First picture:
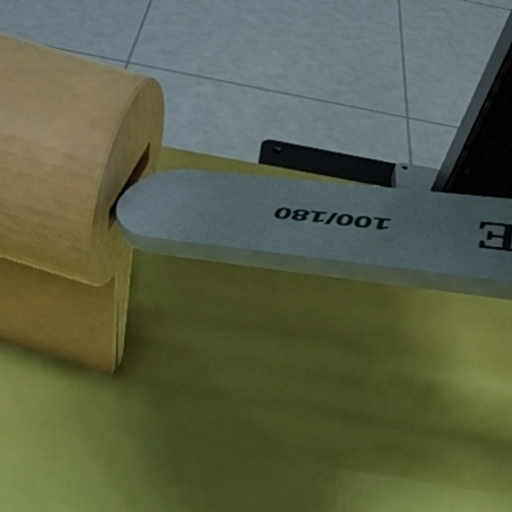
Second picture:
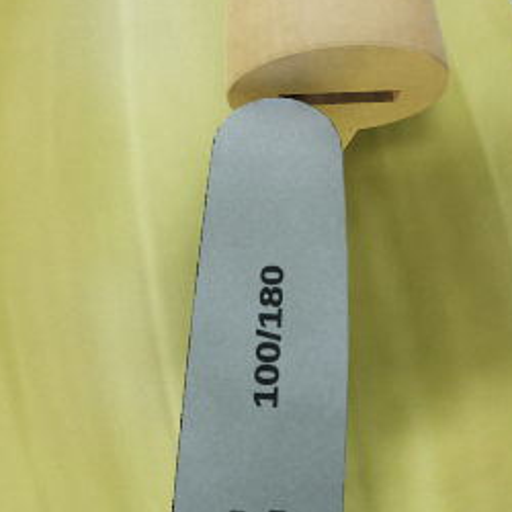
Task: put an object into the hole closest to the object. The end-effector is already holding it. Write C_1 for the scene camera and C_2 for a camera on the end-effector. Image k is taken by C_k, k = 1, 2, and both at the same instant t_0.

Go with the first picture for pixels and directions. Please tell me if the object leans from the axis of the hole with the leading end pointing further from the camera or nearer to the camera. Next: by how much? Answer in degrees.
further, 13°
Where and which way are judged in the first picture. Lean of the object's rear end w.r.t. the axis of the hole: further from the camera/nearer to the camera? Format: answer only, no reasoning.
nearer
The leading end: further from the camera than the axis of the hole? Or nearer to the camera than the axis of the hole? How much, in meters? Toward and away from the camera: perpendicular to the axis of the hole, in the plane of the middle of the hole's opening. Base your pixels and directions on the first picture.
nearer, 0.0111 m
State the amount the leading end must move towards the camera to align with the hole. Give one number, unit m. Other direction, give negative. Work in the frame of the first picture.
-0.0111
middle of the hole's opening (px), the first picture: [129, 185]
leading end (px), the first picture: [122, 204]
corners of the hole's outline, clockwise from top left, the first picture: [150, 140], [148, 163], [108, 233], [108, 210]
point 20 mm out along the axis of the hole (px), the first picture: [232, 216]
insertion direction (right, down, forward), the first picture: [-0.95, -0.30, 0.05]
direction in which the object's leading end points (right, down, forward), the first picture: [-0.94, -0.14, 0.30]
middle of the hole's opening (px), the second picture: [339, 98]
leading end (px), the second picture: [278, 103]
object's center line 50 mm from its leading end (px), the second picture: [263, 442]
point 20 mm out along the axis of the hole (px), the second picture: [347, 213]
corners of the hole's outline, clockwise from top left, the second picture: [277, 95], [401, 90], [395, 101], [278, 106]
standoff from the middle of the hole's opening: 0.0024 m
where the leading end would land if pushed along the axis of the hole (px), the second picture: [278, 89]
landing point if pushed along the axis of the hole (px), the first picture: [109, 200]
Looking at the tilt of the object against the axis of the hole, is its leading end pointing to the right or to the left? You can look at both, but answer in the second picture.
right
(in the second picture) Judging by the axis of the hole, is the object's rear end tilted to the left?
yes
